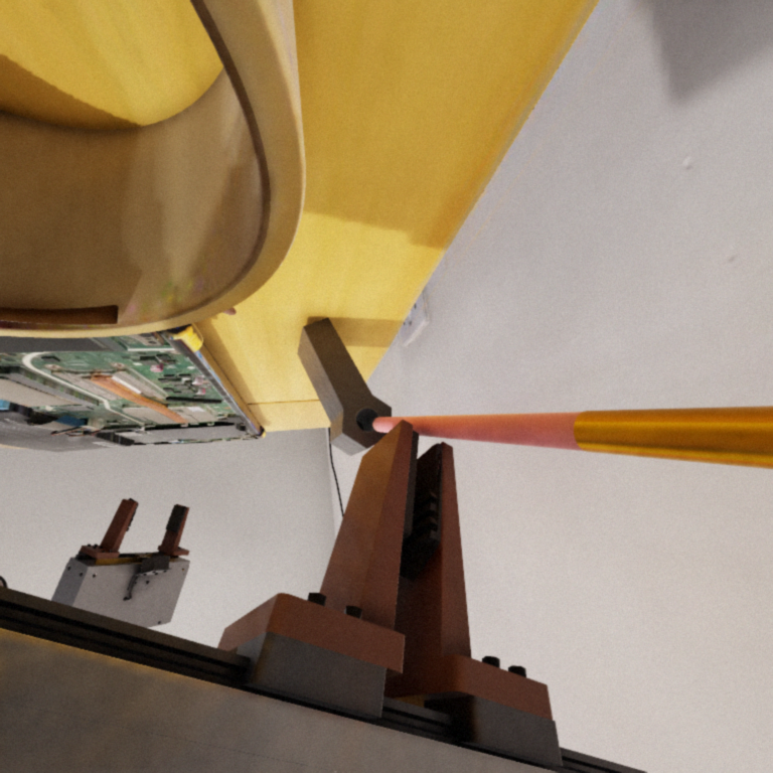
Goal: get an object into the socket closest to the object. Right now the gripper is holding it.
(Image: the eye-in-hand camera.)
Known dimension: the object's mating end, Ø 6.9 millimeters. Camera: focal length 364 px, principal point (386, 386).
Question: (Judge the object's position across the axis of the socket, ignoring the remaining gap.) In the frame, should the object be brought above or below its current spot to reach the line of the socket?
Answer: Above
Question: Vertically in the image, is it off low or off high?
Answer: Low
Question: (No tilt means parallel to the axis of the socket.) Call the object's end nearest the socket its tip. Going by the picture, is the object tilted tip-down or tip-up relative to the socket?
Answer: tip-up
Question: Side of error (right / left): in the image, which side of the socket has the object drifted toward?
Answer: Right
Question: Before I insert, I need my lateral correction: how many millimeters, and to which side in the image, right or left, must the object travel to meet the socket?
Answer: 3 mm, left
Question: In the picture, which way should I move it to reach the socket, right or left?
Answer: left
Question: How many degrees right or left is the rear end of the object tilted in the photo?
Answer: 4° right.
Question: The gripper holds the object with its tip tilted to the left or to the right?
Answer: The tip is tilted to the left.
